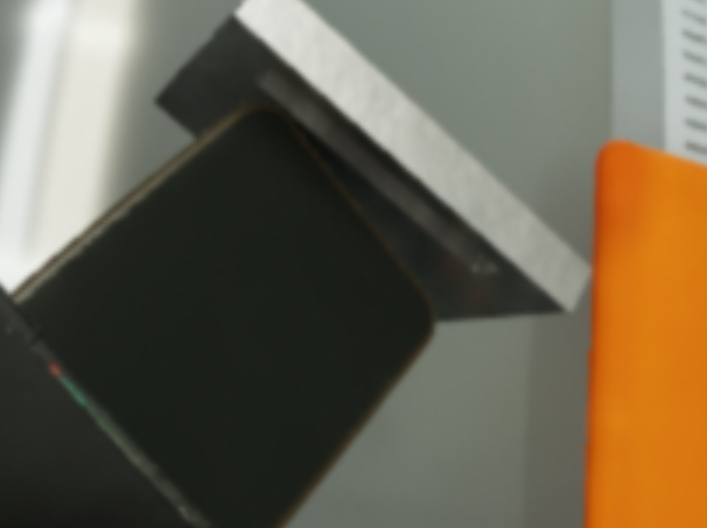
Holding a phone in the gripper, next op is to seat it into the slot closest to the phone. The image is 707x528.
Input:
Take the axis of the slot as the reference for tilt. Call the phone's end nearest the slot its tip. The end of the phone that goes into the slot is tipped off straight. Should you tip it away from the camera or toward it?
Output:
toward
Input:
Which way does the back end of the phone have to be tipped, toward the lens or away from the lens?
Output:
Away from the lens
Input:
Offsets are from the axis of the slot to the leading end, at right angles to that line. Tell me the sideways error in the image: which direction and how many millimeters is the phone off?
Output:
Left, 1.5 mm
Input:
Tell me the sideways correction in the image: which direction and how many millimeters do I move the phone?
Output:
Right, 1.5 mm
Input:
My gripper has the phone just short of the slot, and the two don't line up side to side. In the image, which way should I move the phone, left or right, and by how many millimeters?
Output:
Right, 1.5 mm
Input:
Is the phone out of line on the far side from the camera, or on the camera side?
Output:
On the far side from the camera, 11.4 mm.
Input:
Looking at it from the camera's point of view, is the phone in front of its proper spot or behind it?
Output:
behind
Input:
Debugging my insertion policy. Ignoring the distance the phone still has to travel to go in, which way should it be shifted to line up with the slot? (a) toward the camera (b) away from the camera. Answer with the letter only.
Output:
a
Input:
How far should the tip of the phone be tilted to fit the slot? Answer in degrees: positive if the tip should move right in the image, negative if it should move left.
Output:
-8.4°
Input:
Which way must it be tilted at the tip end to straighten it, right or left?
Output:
left
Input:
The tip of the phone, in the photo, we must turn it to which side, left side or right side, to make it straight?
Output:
left
